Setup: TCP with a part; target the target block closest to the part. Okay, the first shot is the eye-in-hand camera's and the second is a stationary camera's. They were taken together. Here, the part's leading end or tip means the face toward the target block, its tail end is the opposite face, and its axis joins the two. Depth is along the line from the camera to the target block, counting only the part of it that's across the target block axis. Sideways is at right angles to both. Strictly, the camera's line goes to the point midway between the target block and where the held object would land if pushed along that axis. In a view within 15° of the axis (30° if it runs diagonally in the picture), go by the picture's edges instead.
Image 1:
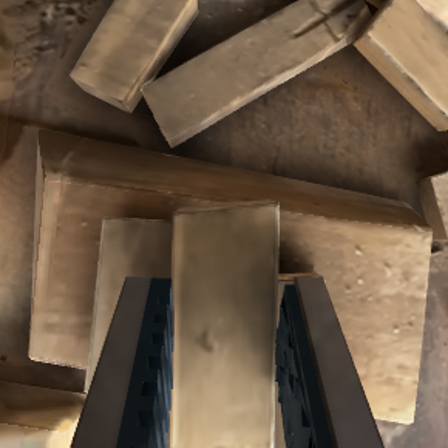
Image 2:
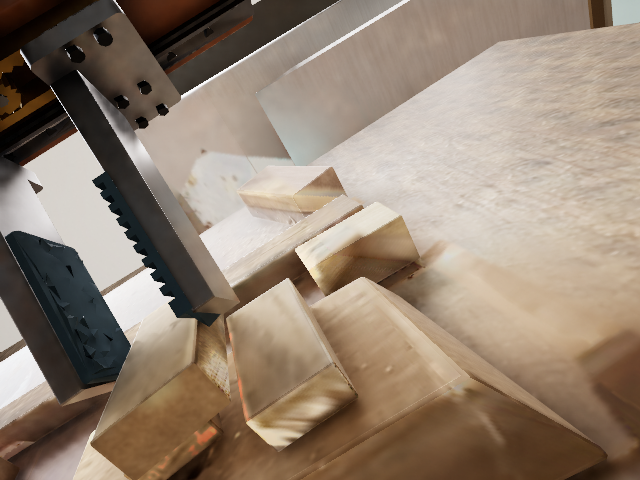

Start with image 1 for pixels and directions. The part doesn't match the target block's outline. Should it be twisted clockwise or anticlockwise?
clockwise

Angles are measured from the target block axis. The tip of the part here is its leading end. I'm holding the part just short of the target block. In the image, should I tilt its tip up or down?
Down

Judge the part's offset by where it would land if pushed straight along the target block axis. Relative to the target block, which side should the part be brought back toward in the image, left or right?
Left

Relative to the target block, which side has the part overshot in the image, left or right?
Right
